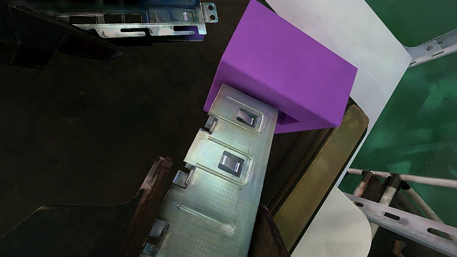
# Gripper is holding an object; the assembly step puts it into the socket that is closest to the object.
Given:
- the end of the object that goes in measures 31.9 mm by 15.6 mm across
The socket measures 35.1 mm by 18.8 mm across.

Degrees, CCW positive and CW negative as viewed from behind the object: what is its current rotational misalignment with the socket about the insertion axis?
6.7°
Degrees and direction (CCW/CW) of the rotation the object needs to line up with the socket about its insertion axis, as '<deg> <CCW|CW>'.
6.7 CW
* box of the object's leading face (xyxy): [218, 80, 280, 121]
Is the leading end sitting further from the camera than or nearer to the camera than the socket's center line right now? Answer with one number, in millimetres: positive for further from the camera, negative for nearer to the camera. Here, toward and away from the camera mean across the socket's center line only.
-7.9
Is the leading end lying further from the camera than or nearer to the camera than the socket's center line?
nearer
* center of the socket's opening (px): [265, 110]
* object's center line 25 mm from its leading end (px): [231, 141]
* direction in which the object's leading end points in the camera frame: [0.34, -0.81, 0.47]
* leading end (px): [247, 102]
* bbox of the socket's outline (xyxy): [235, 91, 300, 125]
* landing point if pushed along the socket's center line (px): [249, 98]
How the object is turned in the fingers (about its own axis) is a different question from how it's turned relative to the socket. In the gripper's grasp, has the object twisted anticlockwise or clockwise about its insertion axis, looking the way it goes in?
Anticlockwise
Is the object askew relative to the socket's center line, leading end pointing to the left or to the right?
left
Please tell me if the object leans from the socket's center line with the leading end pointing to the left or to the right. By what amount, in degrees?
3.2 deg left
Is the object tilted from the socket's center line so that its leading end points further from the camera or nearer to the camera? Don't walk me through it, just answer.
further
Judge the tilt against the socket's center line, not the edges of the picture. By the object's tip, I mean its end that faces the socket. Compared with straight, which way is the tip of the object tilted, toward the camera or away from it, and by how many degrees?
Away from the camera, 17.6°
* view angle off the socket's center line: 68.7 deg
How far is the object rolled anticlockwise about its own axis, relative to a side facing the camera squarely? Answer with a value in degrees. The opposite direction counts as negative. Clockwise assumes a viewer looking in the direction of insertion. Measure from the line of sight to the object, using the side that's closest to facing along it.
-7.0
